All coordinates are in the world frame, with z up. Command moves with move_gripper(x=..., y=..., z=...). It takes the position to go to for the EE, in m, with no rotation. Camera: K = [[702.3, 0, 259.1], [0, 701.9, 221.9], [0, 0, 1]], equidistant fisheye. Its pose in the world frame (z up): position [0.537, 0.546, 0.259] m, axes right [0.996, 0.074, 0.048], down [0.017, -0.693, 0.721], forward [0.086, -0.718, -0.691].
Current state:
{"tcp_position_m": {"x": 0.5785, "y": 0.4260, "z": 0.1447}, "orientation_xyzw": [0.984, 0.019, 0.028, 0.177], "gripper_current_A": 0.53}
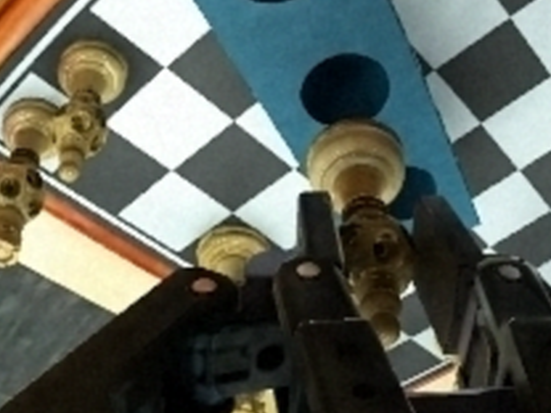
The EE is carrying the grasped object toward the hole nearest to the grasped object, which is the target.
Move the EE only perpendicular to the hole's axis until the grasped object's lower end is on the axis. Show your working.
Now at {"x": 0.5785, "y": 0.4260, "z": 0.1447}
Move by {"x": 0.0026, "y": -0.0017, "z": 0.0000}
x: 0.5785 + 0.0026 = 0.5811
y: 0.4260 - 0.0017 = 0.4243
z: 0.1447 + 0.0000 = 0.1447
Final answer: move_gripper(x=0.5811, y=0.4243, z=0.1447)
